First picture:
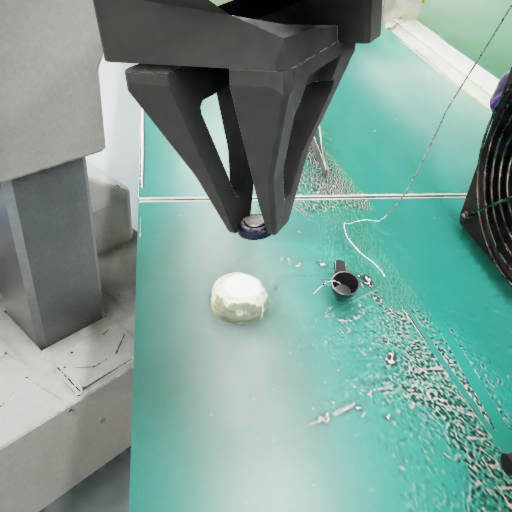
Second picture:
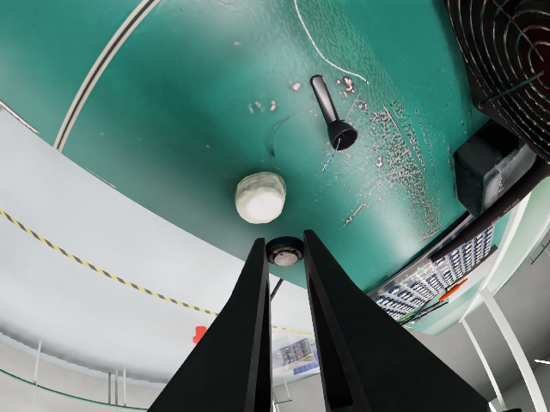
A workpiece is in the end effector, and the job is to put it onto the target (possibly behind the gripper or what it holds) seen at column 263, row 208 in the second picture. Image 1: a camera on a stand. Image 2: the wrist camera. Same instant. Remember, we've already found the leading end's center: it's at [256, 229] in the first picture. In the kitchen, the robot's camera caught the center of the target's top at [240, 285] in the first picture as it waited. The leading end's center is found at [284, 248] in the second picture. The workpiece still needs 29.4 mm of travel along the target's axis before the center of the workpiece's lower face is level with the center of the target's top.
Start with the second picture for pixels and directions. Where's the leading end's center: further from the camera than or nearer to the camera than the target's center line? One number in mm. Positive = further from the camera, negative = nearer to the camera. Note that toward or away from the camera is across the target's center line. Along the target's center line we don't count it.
-4
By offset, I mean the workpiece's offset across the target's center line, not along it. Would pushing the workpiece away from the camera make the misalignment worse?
No
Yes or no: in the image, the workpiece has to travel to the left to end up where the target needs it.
Yes
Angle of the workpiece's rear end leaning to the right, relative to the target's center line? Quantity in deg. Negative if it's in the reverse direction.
-9.5
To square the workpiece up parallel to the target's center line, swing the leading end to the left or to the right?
left
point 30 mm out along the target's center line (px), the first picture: [244, 231]
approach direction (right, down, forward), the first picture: [-0.07, 0.80, 0.60]
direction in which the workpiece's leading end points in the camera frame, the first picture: [0.08, 0.82, 0.56]
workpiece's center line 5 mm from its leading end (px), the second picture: [285, 259]
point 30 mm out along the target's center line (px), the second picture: [276, 258]
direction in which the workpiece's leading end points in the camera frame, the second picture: [-0.06, -0.70, 0.72]
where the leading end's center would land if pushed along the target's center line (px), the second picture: [269, 200]
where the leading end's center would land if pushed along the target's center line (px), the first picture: [251, 283]
